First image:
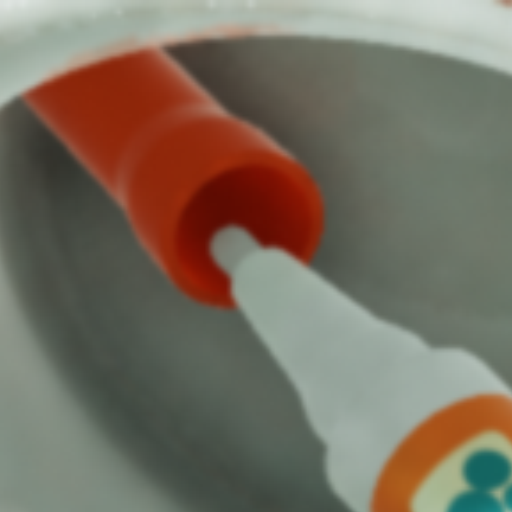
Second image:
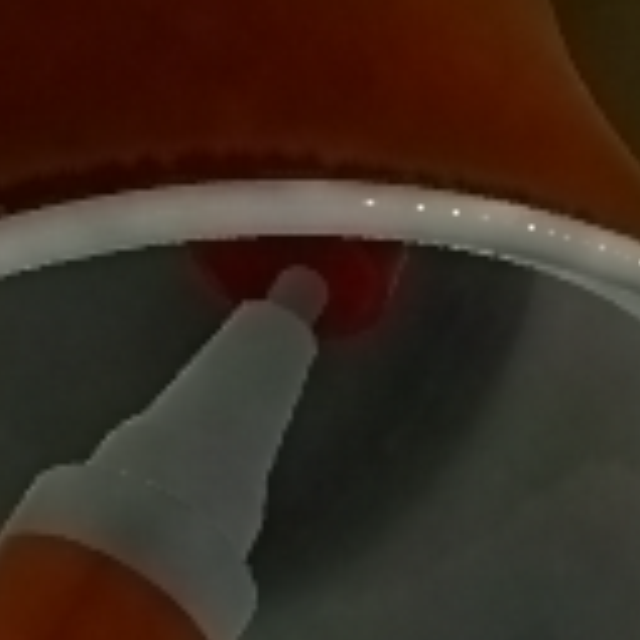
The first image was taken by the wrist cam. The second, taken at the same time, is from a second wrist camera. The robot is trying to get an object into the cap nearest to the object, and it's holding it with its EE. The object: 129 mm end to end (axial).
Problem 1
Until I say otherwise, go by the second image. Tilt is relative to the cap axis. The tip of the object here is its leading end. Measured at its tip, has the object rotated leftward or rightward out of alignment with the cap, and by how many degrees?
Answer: Rightward, 4°

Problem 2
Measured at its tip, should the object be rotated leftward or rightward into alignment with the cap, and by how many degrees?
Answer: Leftward, 4°

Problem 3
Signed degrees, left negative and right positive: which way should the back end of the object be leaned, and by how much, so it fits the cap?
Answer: +4°

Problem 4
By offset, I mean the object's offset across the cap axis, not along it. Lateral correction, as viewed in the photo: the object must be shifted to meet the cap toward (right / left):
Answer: Left

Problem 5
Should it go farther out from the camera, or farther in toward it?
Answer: Farther out from the camera, 2.5 mm.

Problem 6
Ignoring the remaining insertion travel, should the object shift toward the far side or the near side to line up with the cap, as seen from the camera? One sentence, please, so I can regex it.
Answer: It should shift toward the far side.

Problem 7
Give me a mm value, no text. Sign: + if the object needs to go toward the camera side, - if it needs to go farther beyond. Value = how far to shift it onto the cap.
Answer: -2.5
